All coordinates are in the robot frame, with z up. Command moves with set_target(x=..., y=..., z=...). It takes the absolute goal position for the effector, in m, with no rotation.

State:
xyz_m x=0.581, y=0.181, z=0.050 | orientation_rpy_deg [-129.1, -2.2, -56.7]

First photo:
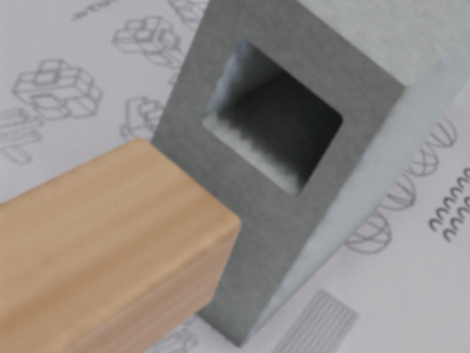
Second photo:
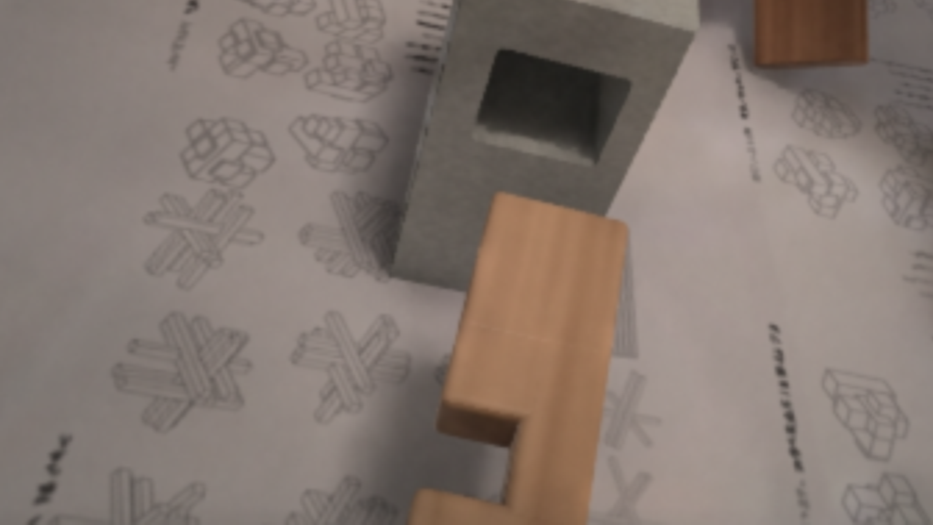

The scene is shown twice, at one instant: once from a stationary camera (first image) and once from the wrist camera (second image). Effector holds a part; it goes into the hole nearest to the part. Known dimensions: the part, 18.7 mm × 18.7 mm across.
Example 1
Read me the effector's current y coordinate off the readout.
0.181
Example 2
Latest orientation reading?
[-129.1, -2.2, -56.7]
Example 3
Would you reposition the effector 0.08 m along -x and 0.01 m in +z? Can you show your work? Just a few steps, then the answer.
Now at x=0.581, y=0.181, z=0.050
Move by x=-0.080, y=0.000, z=0.010
x: 0.581 - 0.080 = 0.501
y: 0.181 + 0.000 = 0.181
z: 0.050 + 0.010 = 0.060
Final answer: set_target(x=0.501, y=0.181, z=0.060)
